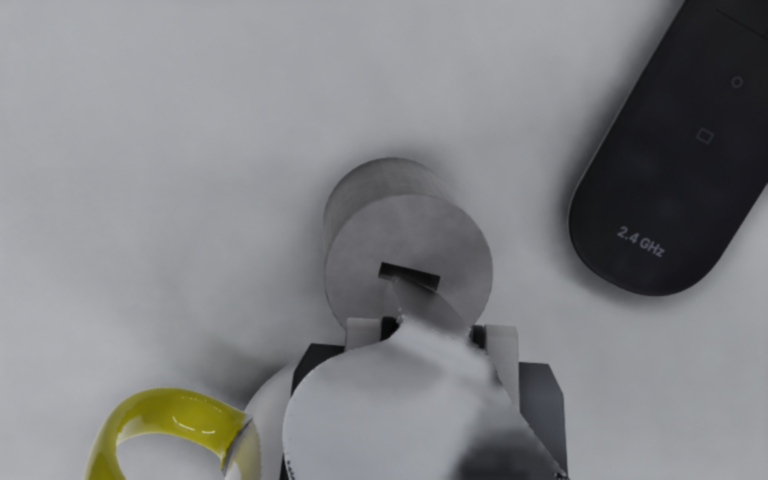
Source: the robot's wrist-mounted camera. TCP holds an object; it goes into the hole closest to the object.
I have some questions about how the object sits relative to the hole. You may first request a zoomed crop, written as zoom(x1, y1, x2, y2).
zoom(330, 200, 540, 410)
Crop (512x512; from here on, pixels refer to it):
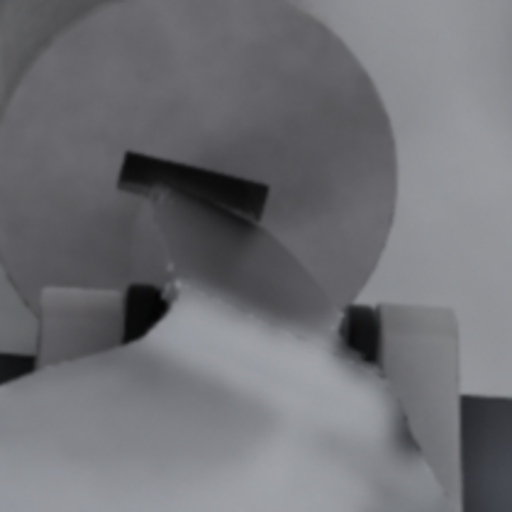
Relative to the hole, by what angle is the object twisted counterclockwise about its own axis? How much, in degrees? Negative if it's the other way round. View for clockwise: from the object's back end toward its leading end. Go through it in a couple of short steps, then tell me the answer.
Across its leading end, its midline runs from (197, 232) to (211, 202)
Matched to the hole, that would run from (200, 233) to (209, 201)
So it's rolled about 10° clockwise
So: -10
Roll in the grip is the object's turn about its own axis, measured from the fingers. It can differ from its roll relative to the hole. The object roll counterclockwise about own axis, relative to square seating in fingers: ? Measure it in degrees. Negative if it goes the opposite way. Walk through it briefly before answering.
Across its leading end, its midline runs from (197, 232) to (211, 202)
Square in the fingers, that would run from (203, 234) to (205, 200)
So it's rolled about 21° clockwise
So: -21
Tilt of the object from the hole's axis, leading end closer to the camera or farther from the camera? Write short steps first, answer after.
If it were straight, the object would be seen about 18° from end-on
It's seen about 4° from end-on
Its back end leans 18 - 4 = 14° closer to the camera, so its leading end points farther from the camera
So: Farther
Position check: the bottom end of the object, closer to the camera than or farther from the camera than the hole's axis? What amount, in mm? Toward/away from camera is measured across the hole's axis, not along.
Farther, 3.0 mm
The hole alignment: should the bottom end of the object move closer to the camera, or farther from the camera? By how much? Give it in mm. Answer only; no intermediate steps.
Closer, 3.0 mm
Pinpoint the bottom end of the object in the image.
(204, 217)
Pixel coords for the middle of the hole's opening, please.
(193, 187)
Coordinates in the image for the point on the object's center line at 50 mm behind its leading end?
(219, 256)
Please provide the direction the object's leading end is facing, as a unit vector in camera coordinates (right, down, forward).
[0.01, -0.01, 1.00]
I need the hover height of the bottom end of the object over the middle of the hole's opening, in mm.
1.3 mm
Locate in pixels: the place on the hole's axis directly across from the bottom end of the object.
(194, 191)
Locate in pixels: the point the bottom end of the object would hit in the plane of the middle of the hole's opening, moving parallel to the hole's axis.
(203, 213)
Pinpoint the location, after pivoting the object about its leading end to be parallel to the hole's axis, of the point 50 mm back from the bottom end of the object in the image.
(266, 394)
